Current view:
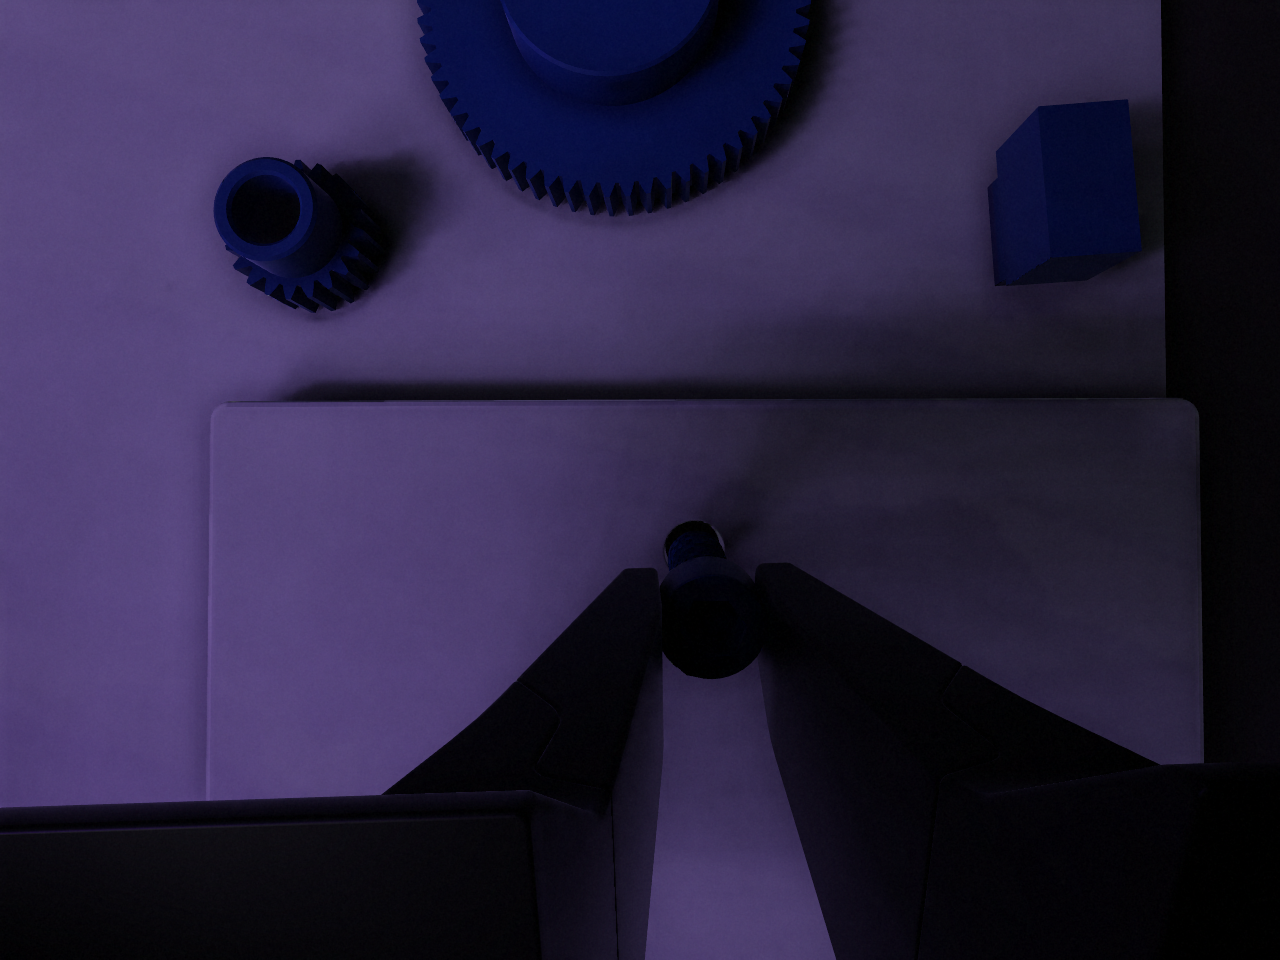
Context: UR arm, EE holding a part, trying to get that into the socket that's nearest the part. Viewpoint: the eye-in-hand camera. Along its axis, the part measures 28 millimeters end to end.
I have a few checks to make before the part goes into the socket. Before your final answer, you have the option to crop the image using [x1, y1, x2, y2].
[620, 480, 770, 630]
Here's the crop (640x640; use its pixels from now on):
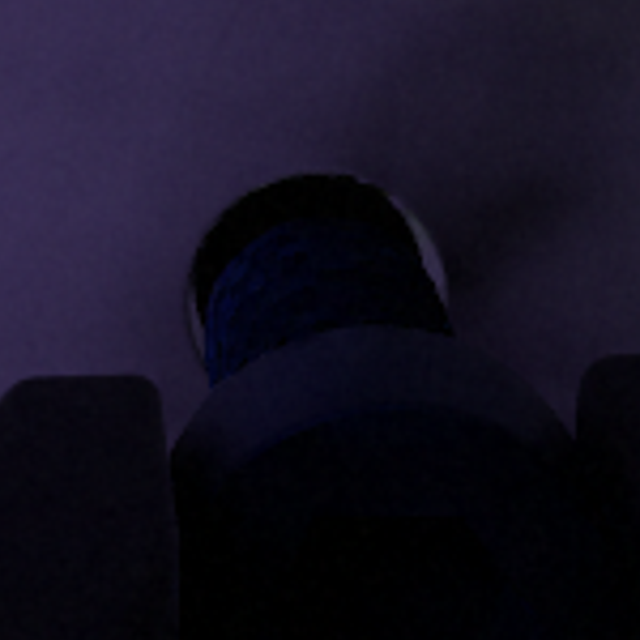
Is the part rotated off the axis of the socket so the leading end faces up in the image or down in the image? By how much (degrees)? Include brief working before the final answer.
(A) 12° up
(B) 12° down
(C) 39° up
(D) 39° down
Leading end at (322, 327)
20 mm back along its center line: (369, 518)
If it were straight, that would be at (339, 369)
The difference has a component of 150.3 px down in the image
At about 34.88 px/mm, that's 150.3 / 34.88 = 4.3 mm
Its back end leans asin(4.3 / 20) = 12° that way, so its leading end points up in the image
=> A
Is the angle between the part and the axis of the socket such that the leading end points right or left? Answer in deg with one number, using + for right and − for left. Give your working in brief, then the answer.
Leading end at (322, 327)
20 mm back along its center line: (369, 518)
If it were straight, that would be at (339, 369)
The difference has a component of 30.5 px right
At about 34.86 px/mm, that's 30.5 / 34.86 = 0.9 mm
Its back end leans asin(0.9 / 20) = 3° that way, so its leading end points left
=> -3
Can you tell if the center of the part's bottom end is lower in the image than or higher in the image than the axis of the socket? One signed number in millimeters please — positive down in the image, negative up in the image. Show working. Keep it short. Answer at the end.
Leading end at (322, 327), socket at (317, 302)
Gap along the axis ≈ 5.3 mm
Pushed straight in, it lands at (318, 318)
Its miss has a component of 15.7 px down in the image
Scale that way ≈ 28.4 px/mm
Offset = 15.7 / 28.4 = 0.6 mm
=> +0.6
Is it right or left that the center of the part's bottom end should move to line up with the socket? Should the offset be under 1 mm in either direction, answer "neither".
neither
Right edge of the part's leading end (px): (444, 326)
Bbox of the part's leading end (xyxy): [202, 210, 441, 442]
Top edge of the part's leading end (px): (323, 208)
